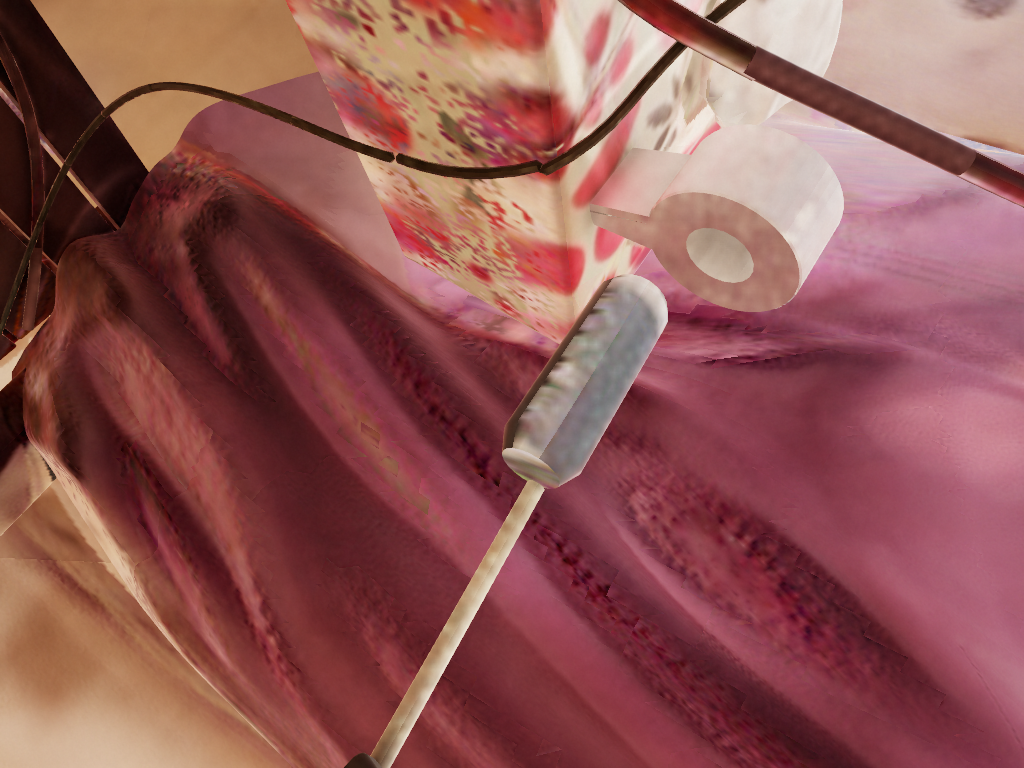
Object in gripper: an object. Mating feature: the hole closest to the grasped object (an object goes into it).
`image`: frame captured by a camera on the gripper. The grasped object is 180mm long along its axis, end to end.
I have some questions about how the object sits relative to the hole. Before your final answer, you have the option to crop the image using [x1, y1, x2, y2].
[300, 10, 860, 570]
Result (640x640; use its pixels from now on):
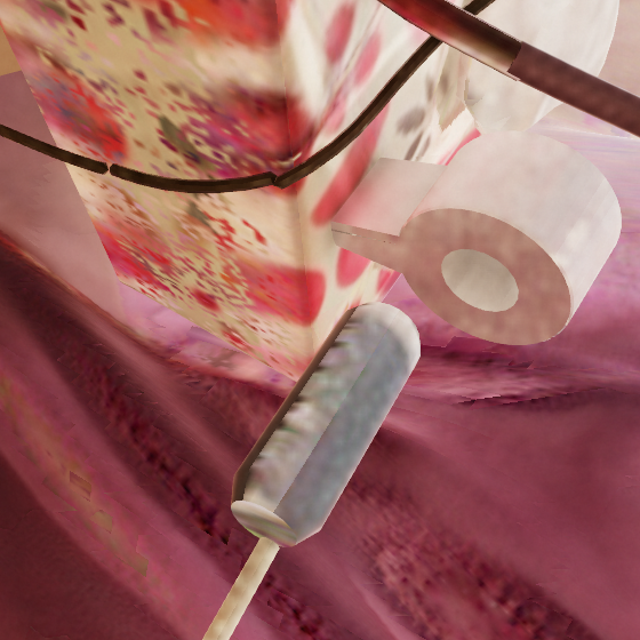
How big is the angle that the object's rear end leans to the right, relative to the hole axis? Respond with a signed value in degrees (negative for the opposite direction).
4
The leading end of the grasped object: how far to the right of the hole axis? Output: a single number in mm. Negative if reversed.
-13.0
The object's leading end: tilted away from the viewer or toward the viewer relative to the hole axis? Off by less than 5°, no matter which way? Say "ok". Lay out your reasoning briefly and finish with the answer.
If it were straight, the object would be seen about 60° from end-on
It's seen about 50° from end-on
Its rear end leans 60 - 50 = 10° toward the viewer, so its leading end points away from the viewer
So: away
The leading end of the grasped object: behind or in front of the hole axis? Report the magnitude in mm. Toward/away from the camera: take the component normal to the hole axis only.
in front, 10.5 mm
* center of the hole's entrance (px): [478, 281]
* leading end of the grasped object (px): [387, 326]
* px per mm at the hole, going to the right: 3.7
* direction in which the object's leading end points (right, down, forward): [0.49, -0.74, 0.46]
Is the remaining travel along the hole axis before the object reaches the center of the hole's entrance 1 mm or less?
no
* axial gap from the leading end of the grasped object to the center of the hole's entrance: 33.6 mm
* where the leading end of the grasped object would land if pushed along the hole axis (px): [451, 234]
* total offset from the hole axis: 16.7 mm
